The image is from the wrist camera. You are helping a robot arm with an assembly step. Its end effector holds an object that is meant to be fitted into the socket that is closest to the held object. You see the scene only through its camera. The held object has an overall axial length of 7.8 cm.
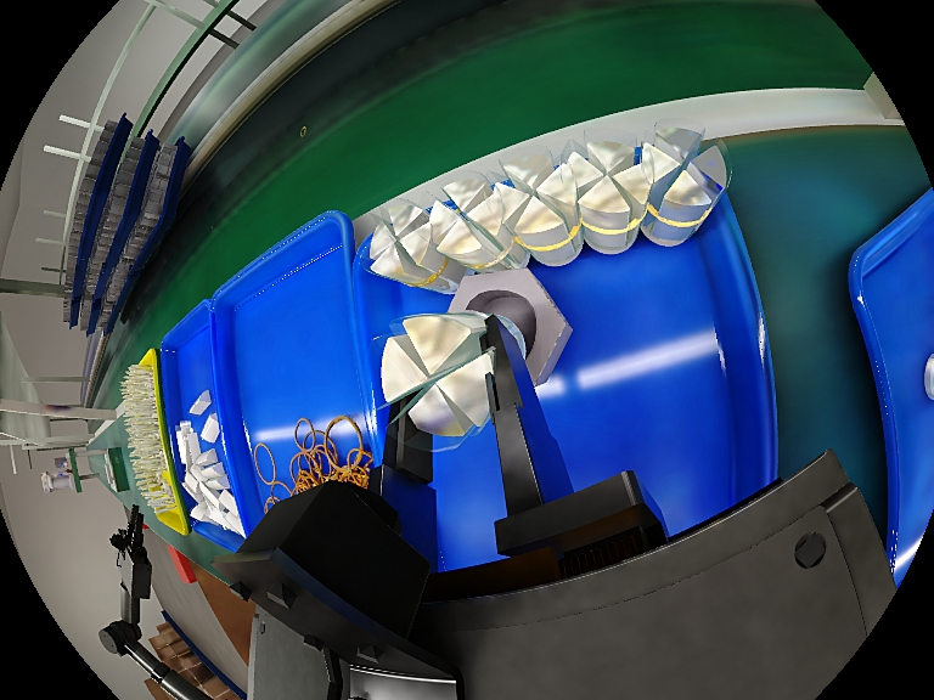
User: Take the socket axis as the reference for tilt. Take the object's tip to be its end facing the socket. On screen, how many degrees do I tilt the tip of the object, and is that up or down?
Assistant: 9°, down

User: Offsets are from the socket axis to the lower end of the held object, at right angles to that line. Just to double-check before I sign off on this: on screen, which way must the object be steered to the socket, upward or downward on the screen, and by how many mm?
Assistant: Upward, 11.1 mm

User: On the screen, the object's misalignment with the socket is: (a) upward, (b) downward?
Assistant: (b) downward

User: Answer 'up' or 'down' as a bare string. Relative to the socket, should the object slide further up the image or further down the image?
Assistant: up

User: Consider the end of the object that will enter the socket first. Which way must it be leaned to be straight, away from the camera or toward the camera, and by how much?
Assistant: Toward the camera, 5°
